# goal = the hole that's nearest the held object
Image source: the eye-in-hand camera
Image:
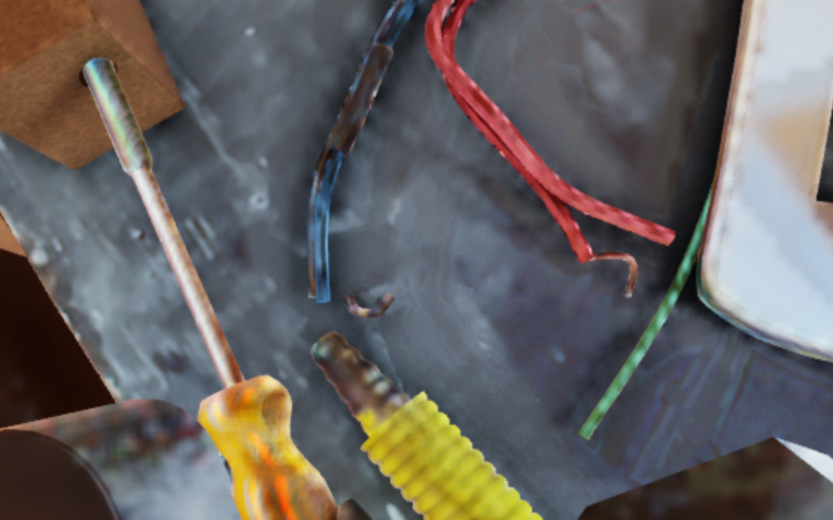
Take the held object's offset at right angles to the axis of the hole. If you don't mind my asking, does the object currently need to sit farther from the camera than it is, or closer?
farther
